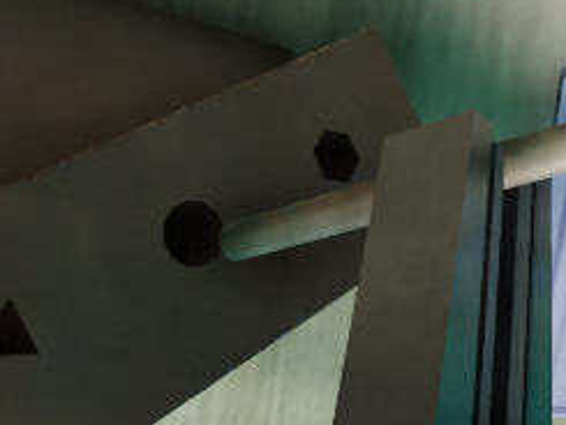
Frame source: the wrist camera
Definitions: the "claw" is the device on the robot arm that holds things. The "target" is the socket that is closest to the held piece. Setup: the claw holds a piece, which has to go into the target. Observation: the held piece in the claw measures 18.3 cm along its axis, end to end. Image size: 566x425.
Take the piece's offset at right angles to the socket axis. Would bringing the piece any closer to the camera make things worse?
No

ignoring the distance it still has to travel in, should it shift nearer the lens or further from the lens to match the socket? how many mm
nearer the lens, 4.0 mm

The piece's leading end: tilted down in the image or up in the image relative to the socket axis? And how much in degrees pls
0°

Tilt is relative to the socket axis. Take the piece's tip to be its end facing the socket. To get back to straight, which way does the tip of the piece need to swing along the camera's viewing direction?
Away from the camera

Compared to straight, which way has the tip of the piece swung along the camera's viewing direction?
Toward the camera
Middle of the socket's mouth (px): (194, 233)
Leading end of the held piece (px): (230, 242)
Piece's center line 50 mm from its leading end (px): (481, 171)
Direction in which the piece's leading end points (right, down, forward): [-0.79, 0.25, 0.56]
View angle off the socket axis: 29°
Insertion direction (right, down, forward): [-0.65, 0.20, 0.73]
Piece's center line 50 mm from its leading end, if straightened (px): (430, 189)
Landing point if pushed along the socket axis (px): (219, 245)
